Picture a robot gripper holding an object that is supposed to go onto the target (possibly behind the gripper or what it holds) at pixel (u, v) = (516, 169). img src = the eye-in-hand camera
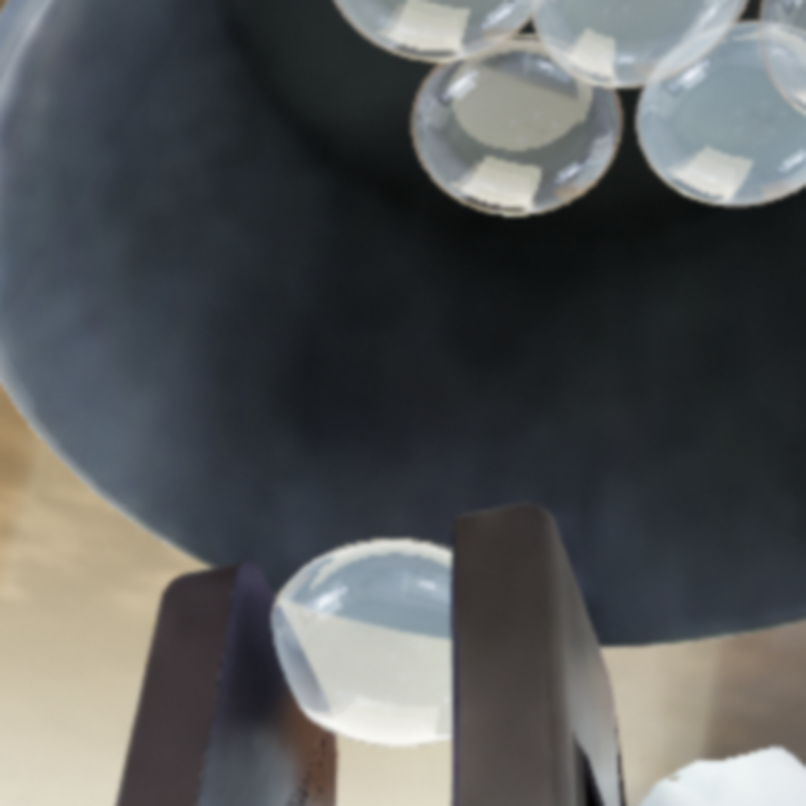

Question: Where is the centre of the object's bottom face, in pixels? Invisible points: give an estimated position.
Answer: (398, 610)
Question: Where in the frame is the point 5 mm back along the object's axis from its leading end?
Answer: (395, 660)
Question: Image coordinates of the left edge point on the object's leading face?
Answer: (280, 606)
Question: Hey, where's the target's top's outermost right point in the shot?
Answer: (580, 171)
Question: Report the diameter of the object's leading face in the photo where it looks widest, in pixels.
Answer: 237
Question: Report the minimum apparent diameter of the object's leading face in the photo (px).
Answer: 162
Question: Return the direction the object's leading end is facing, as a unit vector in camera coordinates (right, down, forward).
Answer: [0.03, -0.63, 0.78]
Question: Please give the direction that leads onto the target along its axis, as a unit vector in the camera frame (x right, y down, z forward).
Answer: [0.05, -0.78, 0.63]
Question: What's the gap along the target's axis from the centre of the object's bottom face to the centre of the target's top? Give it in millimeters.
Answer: 41.0 mm
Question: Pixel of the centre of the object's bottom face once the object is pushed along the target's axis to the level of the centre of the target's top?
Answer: (423, 226)
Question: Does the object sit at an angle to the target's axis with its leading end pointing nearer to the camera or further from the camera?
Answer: Further
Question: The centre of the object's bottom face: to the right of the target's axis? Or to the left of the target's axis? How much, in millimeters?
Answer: 8.2 mm left
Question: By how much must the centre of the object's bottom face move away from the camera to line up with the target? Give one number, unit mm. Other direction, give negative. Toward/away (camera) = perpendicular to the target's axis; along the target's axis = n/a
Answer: -7.5
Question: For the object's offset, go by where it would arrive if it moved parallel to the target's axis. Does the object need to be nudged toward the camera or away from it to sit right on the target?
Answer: Toward it
